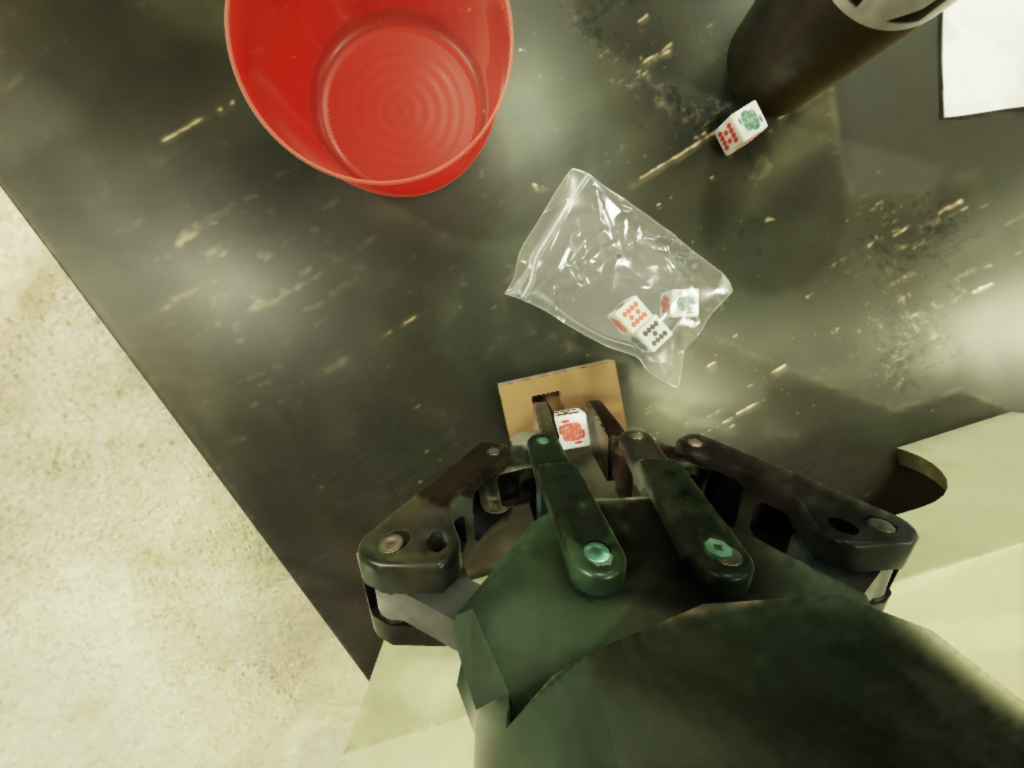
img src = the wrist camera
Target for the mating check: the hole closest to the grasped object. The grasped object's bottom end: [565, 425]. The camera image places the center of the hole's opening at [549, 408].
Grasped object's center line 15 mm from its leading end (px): [572, 431]
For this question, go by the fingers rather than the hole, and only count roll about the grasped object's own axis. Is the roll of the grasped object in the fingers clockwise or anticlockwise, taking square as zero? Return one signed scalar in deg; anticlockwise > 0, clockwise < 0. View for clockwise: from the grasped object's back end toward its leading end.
8
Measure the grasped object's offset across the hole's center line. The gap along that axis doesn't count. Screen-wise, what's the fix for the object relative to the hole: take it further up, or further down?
Take it further up on the screen.
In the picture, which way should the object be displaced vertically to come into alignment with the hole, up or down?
Up
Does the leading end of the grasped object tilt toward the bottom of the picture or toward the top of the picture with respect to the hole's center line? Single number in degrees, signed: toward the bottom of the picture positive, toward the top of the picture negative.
1
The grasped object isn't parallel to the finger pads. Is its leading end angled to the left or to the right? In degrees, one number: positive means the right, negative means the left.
0
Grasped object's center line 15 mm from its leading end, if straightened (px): [572, 432]
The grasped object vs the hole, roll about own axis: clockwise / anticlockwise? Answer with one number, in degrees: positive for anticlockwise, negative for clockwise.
-3
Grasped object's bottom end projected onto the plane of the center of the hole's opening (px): [557, 414]
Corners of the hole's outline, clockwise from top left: [531, 396], [560, 390], [566, 419], [537, 425]
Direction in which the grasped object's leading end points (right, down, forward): [-0.04, -0.08, 1.00]
